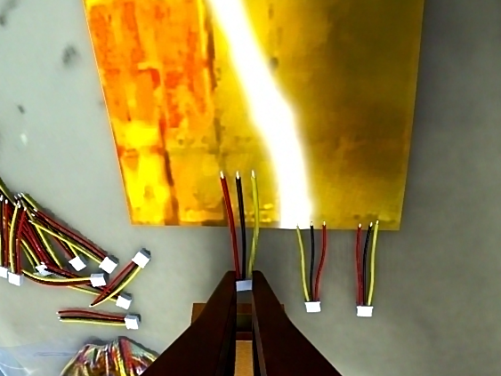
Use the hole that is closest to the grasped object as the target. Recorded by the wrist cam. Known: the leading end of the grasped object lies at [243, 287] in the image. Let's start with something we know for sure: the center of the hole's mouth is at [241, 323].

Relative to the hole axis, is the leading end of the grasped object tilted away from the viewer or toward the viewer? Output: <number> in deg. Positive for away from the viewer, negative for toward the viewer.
1

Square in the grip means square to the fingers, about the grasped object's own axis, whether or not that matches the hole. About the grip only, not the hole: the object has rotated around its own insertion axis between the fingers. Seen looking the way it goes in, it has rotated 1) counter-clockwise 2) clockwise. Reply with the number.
1

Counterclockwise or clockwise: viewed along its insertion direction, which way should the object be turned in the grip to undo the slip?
It should be turned clockwise in the grip.

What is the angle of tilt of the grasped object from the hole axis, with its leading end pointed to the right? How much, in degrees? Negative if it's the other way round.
1

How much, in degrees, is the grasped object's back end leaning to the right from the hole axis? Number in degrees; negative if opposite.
-1

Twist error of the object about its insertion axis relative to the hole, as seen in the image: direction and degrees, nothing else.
counterclockwise 7°

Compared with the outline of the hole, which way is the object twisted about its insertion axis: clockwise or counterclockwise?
It's twisted counterclockwise.

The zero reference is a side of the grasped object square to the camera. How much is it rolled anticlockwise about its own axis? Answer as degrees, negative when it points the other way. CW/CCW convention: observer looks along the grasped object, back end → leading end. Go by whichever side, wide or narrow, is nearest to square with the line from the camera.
10

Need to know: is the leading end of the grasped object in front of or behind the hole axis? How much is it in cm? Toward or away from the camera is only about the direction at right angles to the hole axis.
behind, 0.48 cm

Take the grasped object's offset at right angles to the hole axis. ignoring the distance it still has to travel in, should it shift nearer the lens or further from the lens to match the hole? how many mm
nearer the lens, 4.8 mm
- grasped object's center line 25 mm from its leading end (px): [244, 241]
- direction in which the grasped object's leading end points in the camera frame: [-0.01, 0.78, 0.62]
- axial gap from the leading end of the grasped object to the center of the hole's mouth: 1.49 cm
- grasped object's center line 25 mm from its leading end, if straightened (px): [246, 239]
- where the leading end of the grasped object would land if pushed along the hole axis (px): [241, 310]
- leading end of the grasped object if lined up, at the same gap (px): [242, 300]
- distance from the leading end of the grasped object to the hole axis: 0.48 cm
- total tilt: 2 degrees
